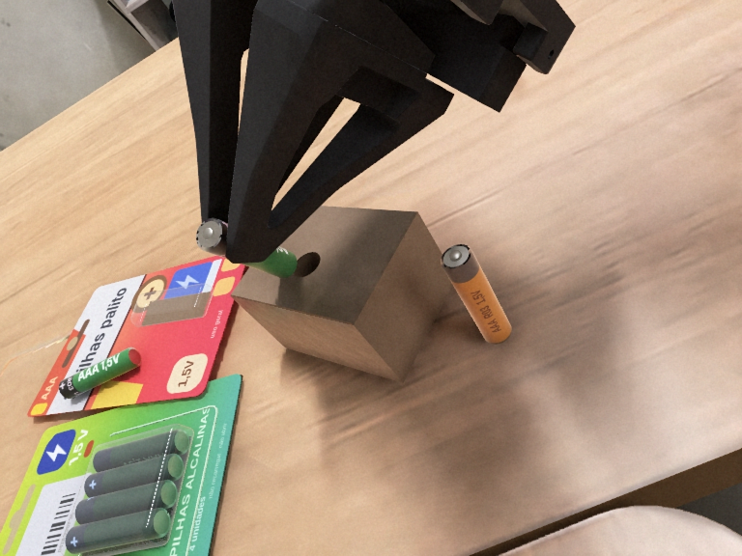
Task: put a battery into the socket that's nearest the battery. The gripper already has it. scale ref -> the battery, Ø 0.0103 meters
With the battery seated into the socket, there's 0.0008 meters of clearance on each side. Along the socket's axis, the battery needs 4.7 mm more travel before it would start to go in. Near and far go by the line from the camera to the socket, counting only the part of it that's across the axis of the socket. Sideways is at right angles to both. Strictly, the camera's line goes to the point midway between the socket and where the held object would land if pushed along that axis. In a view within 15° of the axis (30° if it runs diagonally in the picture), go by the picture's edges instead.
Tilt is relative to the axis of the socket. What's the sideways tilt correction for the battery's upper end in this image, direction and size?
Right, 14.1°
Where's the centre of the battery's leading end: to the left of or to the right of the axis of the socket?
left
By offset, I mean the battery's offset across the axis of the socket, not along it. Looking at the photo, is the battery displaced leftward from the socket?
Yes
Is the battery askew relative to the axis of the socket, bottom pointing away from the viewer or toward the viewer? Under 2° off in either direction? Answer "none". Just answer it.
away
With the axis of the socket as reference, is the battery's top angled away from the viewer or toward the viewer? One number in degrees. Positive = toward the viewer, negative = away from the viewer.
23.9
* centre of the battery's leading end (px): (285, 264)
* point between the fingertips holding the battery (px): (232, 251)
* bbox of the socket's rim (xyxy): [292, 252, 320, 277]
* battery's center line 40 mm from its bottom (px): (216, 237)
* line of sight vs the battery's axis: 33.7°
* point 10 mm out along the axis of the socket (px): (291, 247)
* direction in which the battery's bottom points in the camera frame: [0.38, 0.19, 0.90]
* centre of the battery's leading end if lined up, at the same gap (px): (299, 256)
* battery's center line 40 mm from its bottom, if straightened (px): (216, 187)
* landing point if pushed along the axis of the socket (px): (292, 272)
